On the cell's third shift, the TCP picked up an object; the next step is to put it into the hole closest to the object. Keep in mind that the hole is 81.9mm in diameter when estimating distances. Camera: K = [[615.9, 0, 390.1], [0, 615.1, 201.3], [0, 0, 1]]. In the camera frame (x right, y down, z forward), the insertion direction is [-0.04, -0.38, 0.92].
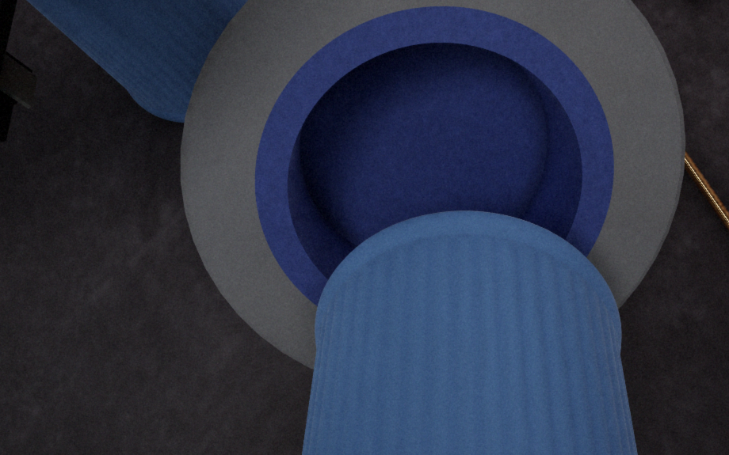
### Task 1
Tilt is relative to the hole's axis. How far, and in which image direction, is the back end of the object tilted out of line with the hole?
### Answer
9° to the left
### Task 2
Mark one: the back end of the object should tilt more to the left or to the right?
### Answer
right
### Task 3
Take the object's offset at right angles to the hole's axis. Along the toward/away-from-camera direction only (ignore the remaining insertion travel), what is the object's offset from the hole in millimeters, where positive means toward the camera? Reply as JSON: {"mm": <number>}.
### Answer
{"mm": -34}
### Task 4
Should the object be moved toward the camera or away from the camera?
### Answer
toward the camera
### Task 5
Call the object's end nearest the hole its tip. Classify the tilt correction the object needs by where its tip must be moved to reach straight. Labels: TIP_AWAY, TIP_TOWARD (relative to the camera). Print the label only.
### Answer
TIP_AWAY
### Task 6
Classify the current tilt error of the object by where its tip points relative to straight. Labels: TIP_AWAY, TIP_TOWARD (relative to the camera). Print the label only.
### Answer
TIP_TOWARD
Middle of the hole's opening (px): (435, 193)
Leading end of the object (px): (463, 340)
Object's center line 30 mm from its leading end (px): (465, 428)
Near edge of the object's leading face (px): (427, 212)
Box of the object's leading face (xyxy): [317, 208, 619, 447]
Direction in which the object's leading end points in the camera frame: [0.10, -0.46, 0.88]
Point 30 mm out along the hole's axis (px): (449, 240)
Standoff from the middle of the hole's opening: 22 mm
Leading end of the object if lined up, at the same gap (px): (445, 226)
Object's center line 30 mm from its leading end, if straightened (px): (484, 421)
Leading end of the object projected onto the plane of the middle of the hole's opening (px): (452, 297)
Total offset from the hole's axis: 34 mm
